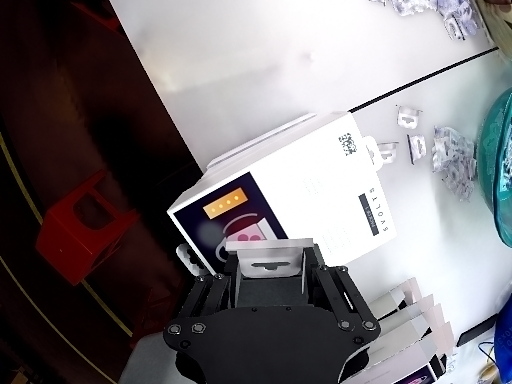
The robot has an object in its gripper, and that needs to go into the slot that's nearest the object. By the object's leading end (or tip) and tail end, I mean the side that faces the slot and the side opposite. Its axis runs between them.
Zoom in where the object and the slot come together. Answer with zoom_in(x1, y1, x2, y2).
zoom_in(210, 200, 320, 310)
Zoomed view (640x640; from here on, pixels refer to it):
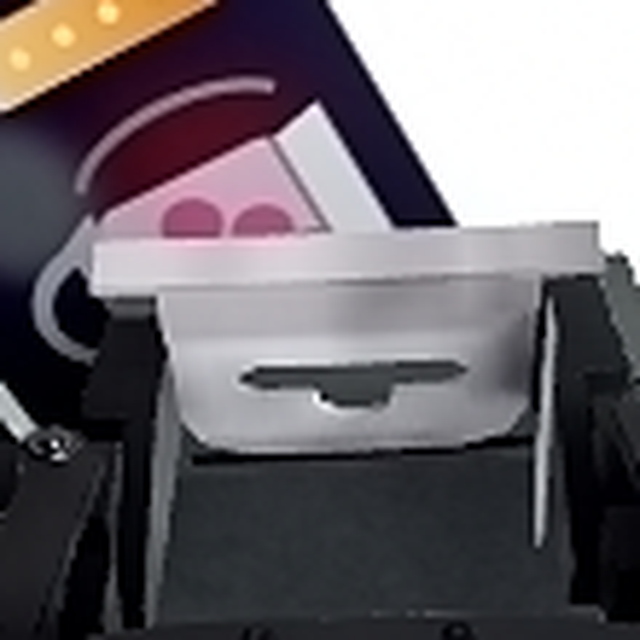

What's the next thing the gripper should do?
Tilt the object's tail end 17° away from the viewer, pivoting on its leading end. Move the object 0.7 mm to the right. Then guide it straight in.
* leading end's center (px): [356, 446]
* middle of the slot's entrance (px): [362, 452]
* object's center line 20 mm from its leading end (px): [351, 338]
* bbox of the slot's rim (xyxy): [189, 434, 536, 465]
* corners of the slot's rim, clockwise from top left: [190, 455], [534, 434], [536, 444], [189, 465]
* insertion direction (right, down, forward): [0.07, 0.94, 0.32]
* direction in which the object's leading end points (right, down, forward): [0.07, 0.81, 0.58]
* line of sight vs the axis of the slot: 52°

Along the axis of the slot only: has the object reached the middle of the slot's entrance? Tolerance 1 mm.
yes
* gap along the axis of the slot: 0.6 mm
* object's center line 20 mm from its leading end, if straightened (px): [347, 304]
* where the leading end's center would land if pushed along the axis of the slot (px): [356, 450]
